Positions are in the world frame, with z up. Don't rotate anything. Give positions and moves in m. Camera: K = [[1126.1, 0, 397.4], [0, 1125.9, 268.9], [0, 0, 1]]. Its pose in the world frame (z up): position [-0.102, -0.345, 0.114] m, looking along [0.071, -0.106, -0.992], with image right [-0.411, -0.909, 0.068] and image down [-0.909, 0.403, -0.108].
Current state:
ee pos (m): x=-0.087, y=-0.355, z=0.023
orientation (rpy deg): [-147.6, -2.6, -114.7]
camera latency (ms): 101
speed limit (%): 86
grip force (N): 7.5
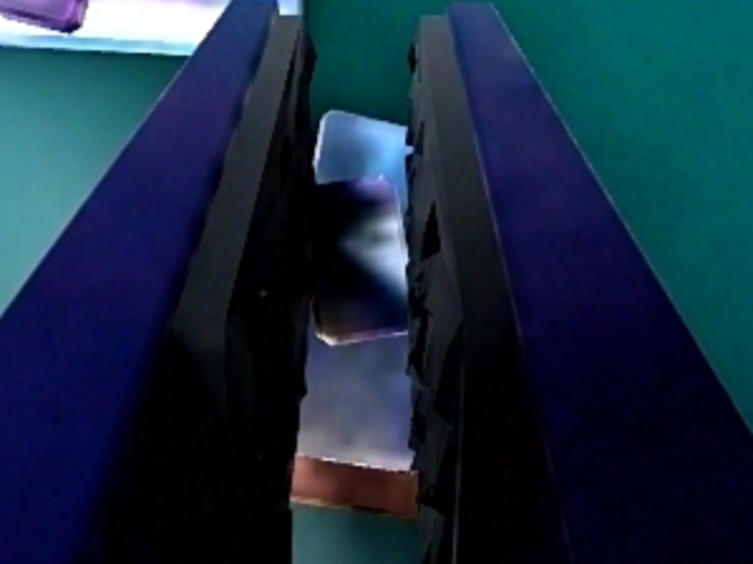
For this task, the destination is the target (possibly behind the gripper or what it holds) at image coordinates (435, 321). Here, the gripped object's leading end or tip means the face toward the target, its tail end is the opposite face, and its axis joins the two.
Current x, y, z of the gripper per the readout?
x=-0.087, y=-0.355, z=0.023

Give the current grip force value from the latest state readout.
7.5 N
